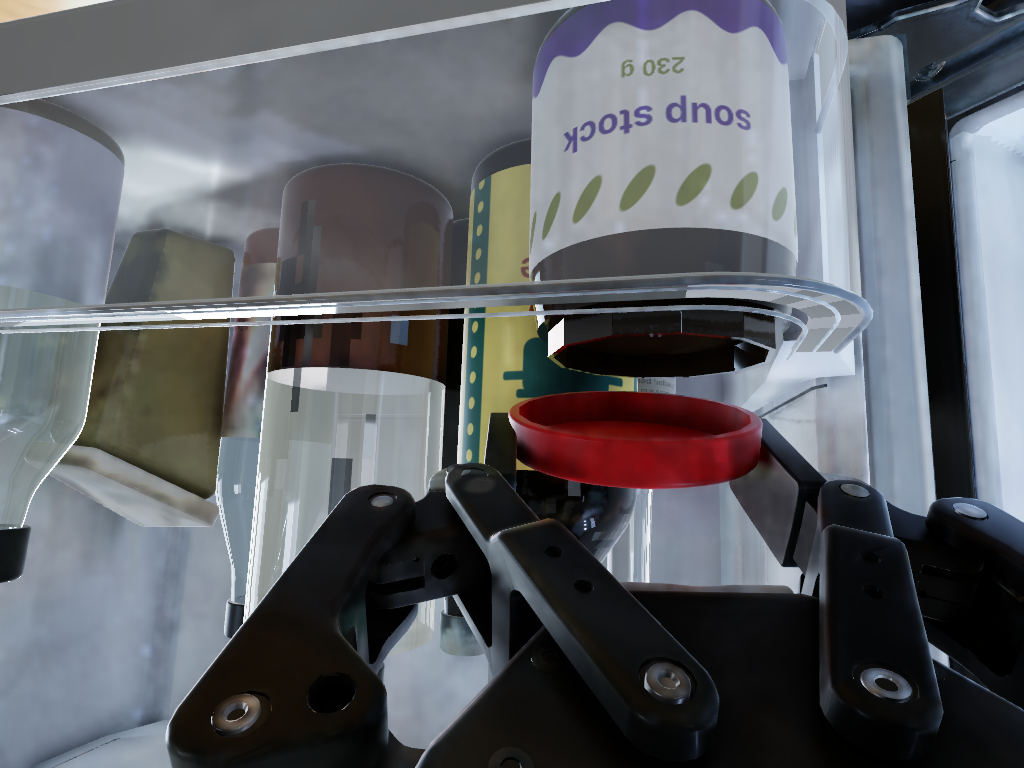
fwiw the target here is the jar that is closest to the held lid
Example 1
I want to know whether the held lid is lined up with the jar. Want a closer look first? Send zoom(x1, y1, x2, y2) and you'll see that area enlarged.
zoom(490, 160, 950, 620)
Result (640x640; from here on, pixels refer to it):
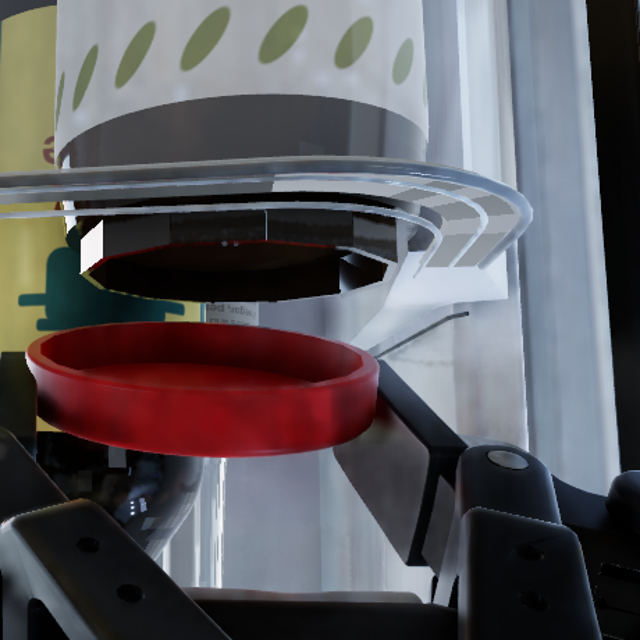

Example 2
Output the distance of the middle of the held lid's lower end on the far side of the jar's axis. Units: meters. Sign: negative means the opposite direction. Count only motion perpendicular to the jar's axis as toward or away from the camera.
0.0003

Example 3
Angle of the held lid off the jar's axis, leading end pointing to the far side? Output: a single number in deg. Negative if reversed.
-18.5

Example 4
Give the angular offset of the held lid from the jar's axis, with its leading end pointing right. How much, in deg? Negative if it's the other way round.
1.5
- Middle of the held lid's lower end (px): [195, 349]
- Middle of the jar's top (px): [233, 278]
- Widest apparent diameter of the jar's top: 313 px
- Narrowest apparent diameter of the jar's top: 63 px
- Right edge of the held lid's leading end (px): [376, 357]
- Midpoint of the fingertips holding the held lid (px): [182, 390]
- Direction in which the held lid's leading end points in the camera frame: [0.00, -0.99, -0.16]
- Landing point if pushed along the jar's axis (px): [196, 279]
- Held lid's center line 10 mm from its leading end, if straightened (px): [195, 402]
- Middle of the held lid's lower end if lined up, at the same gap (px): [233, 349]
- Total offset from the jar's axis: 0.0069 m
